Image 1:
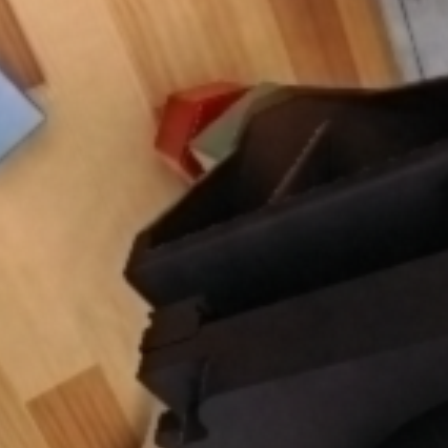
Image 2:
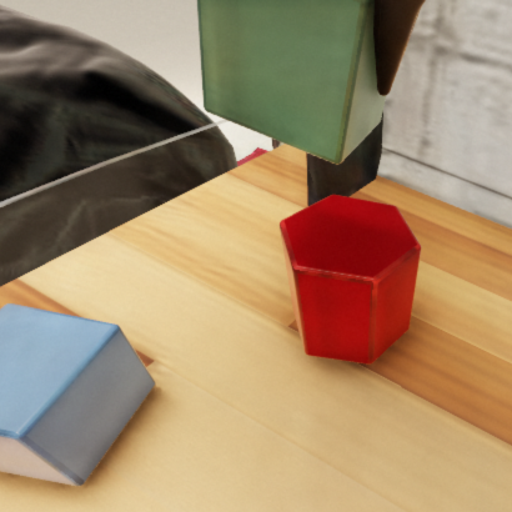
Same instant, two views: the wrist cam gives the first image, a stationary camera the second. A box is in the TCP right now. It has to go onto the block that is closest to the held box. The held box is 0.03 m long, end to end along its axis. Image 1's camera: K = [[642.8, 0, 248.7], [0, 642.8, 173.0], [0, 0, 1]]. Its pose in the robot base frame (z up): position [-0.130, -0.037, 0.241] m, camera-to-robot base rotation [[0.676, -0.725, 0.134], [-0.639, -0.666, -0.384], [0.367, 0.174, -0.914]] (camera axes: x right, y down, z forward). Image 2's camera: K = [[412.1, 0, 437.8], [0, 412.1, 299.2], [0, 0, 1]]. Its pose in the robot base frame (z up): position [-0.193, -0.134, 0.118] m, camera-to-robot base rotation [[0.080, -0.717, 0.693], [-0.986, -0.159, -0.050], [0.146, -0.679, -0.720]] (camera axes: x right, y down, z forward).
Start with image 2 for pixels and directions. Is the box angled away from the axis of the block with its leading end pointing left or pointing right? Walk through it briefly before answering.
Leading end at x=302, y=118
20 mm back along its center line: x=312, y=19
If it were straight, that would be at x=292, y=15
The difference has a component of 19.2 px right
At about 5.43 px/mm, that's 19.2 / 5.43 = 3.5 mm
Its rear end leans asin(3.5 / 20) = 10° that way, so its leading end points left
Answer: left
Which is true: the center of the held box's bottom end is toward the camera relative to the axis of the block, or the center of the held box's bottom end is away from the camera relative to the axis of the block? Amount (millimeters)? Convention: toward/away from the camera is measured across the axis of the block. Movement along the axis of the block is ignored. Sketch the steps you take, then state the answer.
Image 2: leading end at x=302, y=118, block at x=350, y=232
Image 1: leading end at x=250, y=150, block at x=240, y=147
Let g be the gap along the axis, d the offset away from image 2's camera, and s the offset to the right in image 2
s ≈ -10.6 mm
In image 2 it looks 25.4 mm out along the axis: 0.79 g + 0.62 d + 0.03 s = 25.4
In image 1 it looks -0.1 mm across the axis (down is positive): -0.99 d + 0.13 s = -0.1
Solving: g = 33.6 mm, d = -1.3 mm
Answer: 1.3 mm toward
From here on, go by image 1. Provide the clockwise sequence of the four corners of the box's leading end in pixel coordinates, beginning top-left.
x=185, y=144, x=262, y=78, x=308, y=155, x=238, y=219
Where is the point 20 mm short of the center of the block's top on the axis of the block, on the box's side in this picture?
x=263, y=155
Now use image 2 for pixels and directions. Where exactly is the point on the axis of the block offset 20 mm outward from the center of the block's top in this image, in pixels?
x=350, y=171
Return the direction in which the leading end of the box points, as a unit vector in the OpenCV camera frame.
[-0.31, 0.68, 0.66]
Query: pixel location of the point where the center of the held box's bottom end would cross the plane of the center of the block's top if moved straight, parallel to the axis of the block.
x=313, y=235
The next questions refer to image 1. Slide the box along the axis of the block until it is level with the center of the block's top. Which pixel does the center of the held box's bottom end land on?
x=212, y=135
